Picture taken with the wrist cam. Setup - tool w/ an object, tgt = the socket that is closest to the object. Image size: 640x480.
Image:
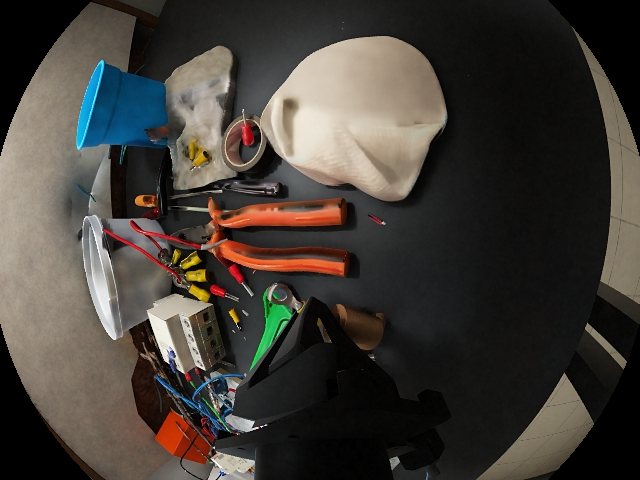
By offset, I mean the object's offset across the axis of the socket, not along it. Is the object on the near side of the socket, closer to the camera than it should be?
No
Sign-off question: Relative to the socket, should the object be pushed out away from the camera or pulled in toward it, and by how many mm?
In toward the camera, 2.7 mm
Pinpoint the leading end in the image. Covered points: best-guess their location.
(321, 318)
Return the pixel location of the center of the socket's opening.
(333, 322)
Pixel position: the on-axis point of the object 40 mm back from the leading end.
(274, 291)
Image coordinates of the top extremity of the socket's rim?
(336, 312)
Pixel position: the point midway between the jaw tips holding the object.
(311, 306)
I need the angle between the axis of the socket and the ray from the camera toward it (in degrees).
58 deg
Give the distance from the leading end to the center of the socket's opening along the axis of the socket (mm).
9.4 mm
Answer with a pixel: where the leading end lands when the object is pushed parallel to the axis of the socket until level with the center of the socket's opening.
(332, 321)
